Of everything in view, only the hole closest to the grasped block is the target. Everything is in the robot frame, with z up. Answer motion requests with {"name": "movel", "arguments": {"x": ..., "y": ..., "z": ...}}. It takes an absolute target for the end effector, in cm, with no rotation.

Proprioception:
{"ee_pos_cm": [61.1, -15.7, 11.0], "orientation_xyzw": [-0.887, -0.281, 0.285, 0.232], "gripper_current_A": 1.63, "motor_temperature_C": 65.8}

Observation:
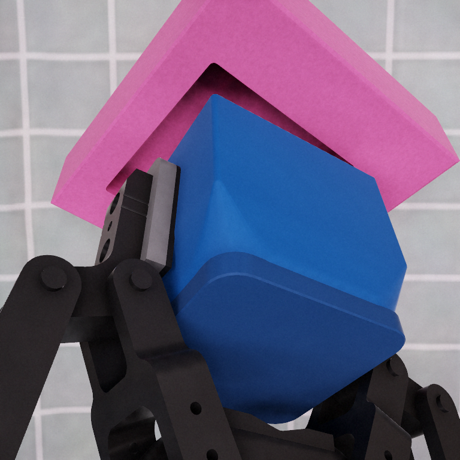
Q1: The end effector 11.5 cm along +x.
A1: {"name": "movel", "arguments": {"x": 72.6, "y": -15.7, "z": 11.0}}
